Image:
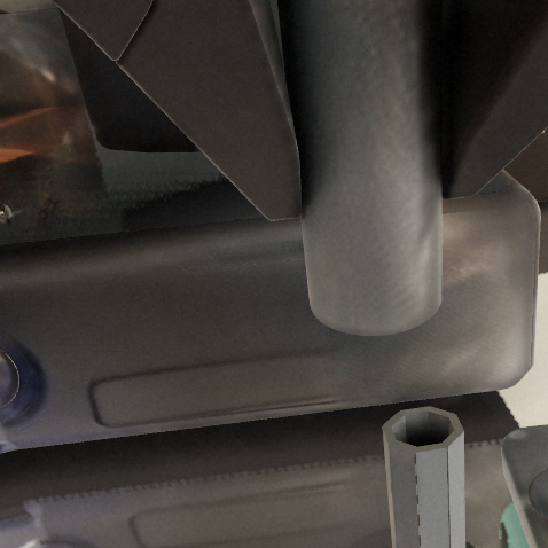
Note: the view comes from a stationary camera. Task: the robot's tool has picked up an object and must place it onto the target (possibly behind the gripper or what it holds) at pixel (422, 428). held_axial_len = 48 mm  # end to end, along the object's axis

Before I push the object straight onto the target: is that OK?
No. Tilt the object's back end 8° farther from the camera, pivoting on its leading end. Move the object 5.5 mm right and 8.1 mm farther from the camera. Then push it straight on.

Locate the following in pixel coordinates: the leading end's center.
(375, 297)

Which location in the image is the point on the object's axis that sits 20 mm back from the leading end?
(367, 145)

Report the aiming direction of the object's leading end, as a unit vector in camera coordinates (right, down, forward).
[0.04, 0.74, 0.67]

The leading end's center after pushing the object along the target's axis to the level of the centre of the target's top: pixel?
(388, 461)
